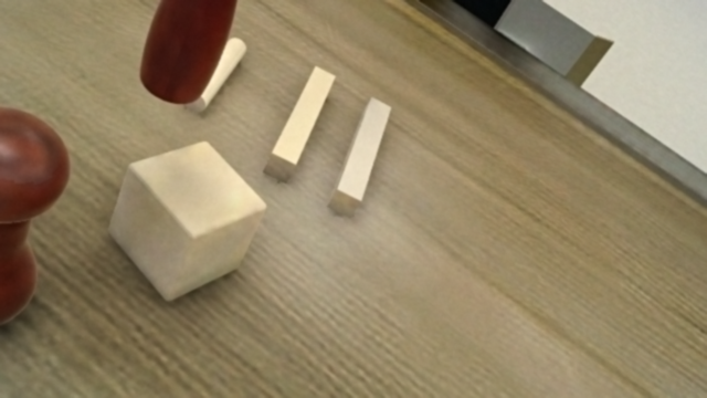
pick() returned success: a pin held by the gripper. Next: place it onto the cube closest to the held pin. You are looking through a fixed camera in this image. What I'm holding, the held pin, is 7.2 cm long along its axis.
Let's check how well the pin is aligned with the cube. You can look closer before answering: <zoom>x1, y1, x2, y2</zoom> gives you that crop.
<zoom>30, 0, 420, 390</zoom>
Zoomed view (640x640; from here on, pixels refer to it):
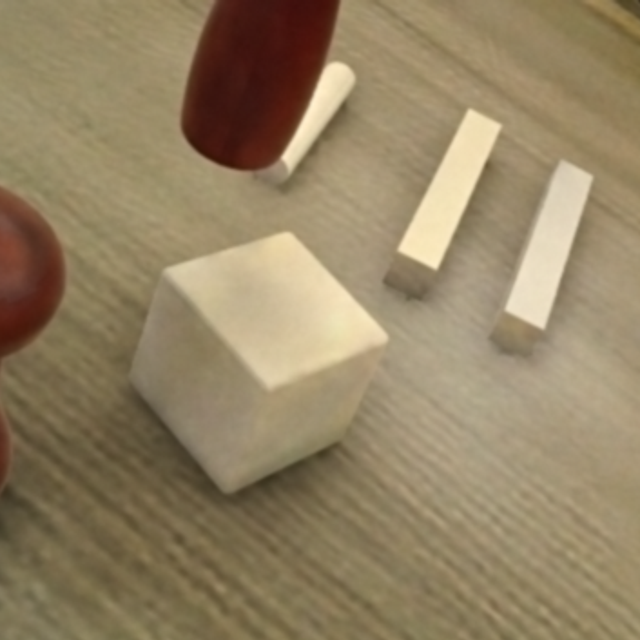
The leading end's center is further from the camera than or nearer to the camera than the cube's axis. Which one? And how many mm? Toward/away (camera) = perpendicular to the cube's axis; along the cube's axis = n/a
6 mm further
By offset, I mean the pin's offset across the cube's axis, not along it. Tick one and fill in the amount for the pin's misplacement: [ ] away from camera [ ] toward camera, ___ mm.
Away from camera, 6 mm
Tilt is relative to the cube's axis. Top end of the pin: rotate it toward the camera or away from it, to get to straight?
Away
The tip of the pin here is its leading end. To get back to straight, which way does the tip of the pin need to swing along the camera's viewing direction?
Toward the camera
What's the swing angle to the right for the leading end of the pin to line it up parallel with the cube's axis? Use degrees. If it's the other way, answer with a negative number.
1
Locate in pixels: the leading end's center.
(231, 137)
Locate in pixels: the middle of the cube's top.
(280, 301)
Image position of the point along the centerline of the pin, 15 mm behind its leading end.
(258, 64)
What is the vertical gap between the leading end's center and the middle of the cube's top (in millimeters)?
24
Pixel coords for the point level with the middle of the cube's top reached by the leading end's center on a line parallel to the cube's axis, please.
(195, 244)
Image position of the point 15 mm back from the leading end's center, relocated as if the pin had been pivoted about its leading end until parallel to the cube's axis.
(257, 61)
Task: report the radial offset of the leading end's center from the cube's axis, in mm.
18
